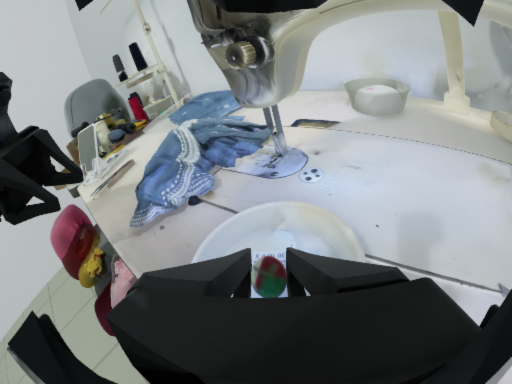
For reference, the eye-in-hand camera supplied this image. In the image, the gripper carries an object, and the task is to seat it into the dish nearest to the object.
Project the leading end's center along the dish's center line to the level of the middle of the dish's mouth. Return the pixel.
x=270, y=282
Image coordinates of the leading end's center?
x=268, y=279
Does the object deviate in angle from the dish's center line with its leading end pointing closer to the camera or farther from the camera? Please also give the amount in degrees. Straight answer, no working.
11° farther
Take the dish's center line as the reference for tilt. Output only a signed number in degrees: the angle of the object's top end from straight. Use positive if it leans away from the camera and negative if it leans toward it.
-11
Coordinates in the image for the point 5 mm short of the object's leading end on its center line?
x=268, y=276
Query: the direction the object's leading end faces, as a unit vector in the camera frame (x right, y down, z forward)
[0.05, 0.70, 0.72]
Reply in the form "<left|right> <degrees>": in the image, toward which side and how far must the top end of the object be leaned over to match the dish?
left 8
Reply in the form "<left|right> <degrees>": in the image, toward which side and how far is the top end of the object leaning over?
right 8
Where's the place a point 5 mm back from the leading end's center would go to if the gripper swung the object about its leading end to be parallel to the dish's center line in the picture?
x=266, y=275
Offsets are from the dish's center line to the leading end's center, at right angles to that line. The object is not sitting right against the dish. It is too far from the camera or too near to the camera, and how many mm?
Too near to the camera, by 11.6 mm.
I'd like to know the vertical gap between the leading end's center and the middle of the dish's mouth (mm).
3.2
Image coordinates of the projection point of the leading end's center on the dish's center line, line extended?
x=269, y=260
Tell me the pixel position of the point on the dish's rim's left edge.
x=191, y=291
